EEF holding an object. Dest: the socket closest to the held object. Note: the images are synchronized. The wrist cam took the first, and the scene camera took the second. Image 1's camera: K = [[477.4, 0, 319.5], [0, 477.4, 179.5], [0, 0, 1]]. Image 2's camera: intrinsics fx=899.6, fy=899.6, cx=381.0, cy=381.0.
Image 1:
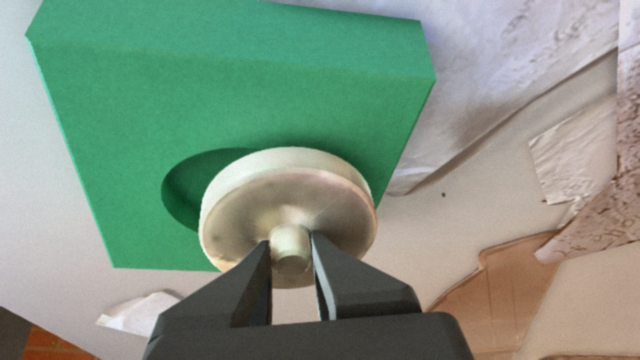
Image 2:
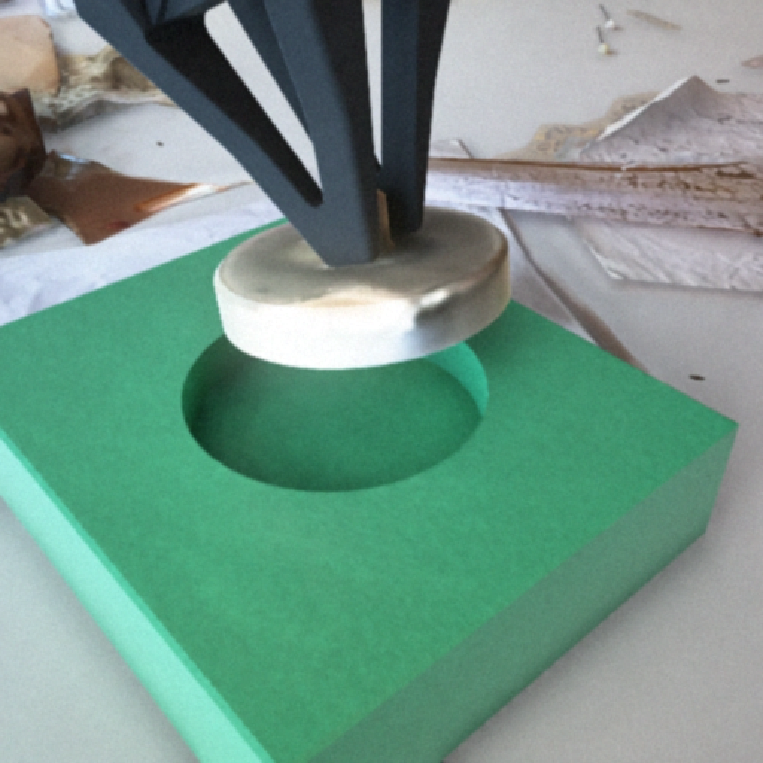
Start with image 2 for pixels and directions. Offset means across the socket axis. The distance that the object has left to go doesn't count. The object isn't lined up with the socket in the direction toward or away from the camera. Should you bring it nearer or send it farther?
Nearer
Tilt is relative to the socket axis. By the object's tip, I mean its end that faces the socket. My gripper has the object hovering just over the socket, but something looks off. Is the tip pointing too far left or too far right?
Too far right.
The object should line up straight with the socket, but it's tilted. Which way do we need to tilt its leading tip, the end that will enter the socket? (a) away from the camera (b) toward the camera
a
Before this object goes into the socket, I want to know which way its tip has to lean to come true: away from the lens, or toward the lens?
Away from the lens
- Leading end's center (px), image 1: (288, 212)
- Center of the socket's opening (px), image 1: (246, 201)
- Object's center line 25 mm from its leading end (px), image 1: (291, 260)
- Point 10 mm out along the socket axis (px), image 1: (244, 221)
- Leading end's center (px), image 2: (366, 304)
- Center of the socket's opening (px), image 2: (335, 383)
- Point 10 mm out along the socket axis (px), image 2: (333, 348)
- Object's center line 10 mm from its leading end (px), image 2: (361, 265)
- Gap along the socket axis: 10 mm
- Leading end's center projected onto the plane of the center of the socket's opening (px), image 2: (367, 338)
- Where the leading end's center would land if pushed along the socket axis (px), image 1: (288, 192)
